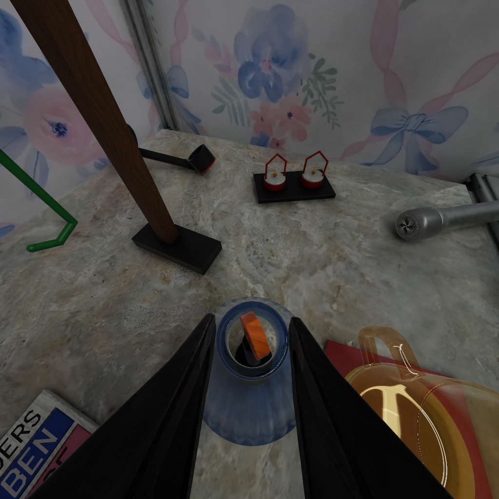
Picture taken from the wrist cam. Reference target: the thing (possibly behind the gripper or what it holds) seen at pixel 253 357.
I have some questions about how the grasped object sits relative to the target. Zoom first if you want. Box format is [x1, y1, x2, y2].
[120, 280, 330, 490]
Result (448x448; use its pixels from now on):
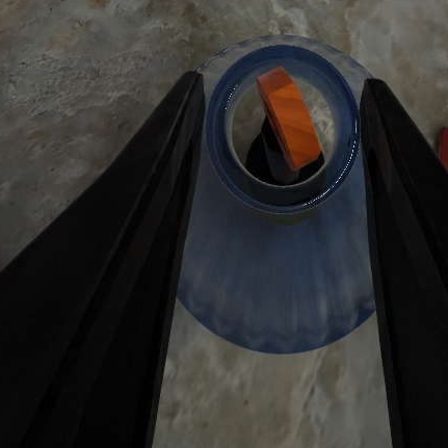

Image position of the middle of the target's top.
(285, 165)

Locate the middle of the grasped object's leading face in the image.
(280, 164)

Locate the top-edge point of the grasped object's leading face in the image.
(280, 35)

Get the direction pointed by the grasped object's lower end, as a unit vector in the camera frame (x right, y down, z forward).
[0.00, 0.57, 0.82]

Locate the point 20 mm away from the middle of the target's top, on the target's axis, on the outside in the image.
(285, 157)

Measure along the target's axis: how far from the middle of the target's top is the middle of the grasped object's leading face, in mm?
Unclear when looking along the axis: roughly 0 to 6 mm. A look from the side would settle it.

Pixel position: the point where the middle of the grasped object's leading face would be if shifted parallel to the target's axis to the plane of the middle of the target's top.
(280, 165)

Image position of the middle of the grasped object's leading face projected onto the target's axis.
(285, 164)

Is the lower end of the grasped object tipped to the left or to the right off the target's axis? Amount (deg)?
Left, 1°

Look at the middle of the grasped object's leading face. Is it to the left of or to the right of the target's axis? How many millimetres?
Left, 2 mm

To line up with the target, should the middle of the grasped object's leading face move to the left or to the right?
Right
